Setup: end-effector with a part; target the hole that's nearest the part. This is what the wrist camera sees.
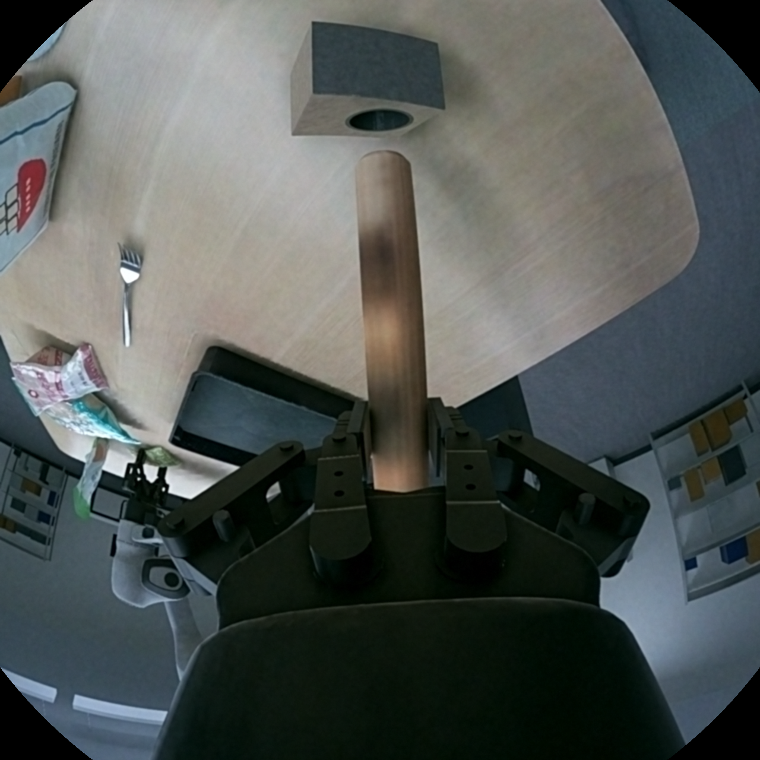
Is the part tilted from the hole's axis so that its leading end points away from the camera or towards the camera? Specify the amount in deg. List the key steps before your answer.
If it were straight, the part would be seen about 75° from end-on
It's seen about 60° from end-on
Its back end leans 75 - 60 = 15° towards the camera, so its leading end points away from the camera
Answer: away, 15 degrees

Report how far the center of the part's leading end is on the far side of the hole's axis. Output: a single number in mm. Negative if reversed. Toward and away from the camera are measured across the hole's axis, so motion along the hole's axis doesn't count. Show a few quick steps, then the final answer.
Leading end at (382, 161), hole at (379, 121)
Gap along the axis ≈ 20.6 mm
Pushed straight in, it lands at (380, 124)
Its miss has a component of 3.5 px away from the camera
Scale that way ≈ 0.69 px/mm
Offset = 3.5 / 0.69 = 5.1 mm
Answer: +5.1
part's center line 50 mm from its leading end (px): (389, 256)
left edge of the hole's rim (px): (349, 123)
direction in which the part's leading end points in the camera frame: [-0.06, -0.99, -0.13]
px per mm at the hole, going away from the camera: 0.7
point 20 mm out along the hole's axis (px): (381, 157)
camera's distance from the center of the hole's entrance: 17.2 cm
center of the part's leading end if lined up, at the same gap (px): (381, 159)
